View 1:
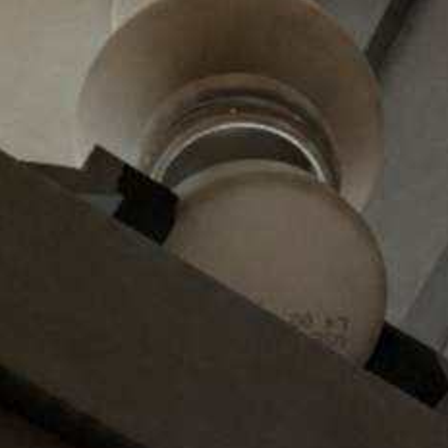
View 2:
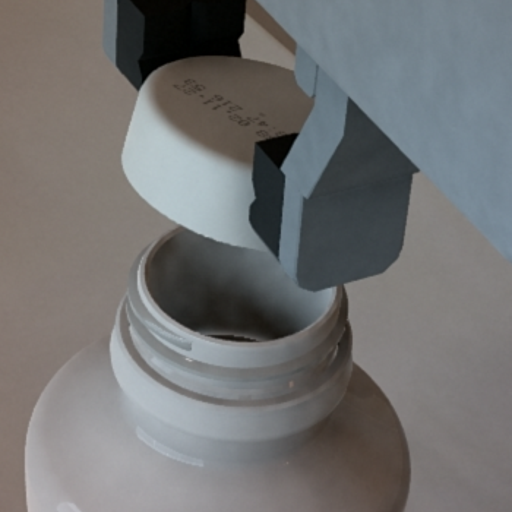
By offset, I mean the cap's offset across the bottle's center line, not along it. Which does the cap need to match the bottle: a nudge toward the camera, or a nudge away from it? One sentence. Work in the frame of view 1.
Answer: It needs a nudge toward the camera.
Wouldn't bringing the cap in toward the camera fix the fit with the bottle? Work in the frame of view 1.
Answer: Yes
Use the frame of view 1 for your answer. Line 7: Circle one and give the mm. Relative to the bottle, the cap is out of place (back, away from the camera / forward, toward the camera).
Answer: Back, away from the camera, 3.9 mm
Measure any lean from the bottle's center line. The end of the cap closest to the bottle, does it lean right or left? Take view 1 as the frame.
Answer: It leans left.
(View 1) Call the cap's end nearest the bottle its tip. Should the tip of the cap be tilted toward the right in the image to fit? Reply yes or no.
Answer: yes
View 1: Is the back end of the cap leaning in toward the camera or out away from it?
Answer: toward
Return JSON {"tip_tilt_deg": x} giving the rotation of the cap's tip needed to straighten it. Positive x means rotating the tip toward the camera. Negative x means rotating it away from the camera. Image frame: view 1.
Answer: {"tip_tilt_deg": 12}
